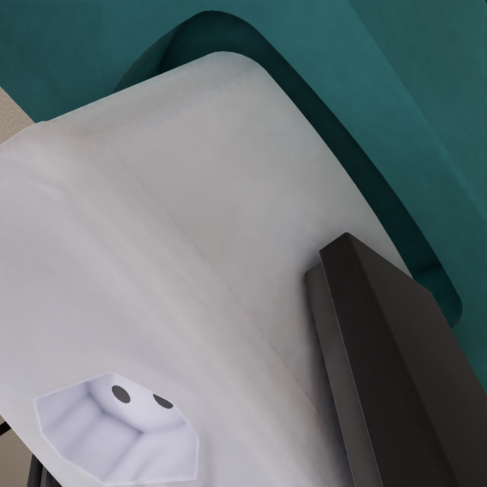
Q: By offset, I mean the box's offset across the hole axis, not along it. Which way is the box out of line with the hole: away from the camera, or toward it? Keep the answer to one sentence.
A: It is out of line away from the camera.
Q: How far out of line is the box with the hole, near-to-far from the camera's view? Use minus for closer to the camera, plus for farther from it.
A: +0.8 mm
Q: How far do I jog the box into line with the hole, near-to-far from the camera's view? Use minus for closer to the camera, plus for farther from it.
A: -0.8 mm
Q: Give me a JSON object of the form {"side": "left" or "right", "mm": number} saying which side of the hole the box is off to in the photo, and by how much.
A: {"side": "right", "mm": 4.5}
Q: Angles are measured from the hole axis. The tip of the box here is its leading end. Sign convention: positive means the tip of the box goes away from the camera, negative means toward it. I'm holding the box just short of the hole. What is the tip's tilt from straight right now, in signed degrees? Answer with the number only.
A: 17
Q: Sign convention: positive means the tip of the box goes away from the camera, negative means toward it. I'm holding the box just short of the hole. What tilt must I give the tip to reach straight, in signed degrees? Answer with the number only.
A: -17
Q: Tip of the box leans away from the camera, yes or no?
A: Yes
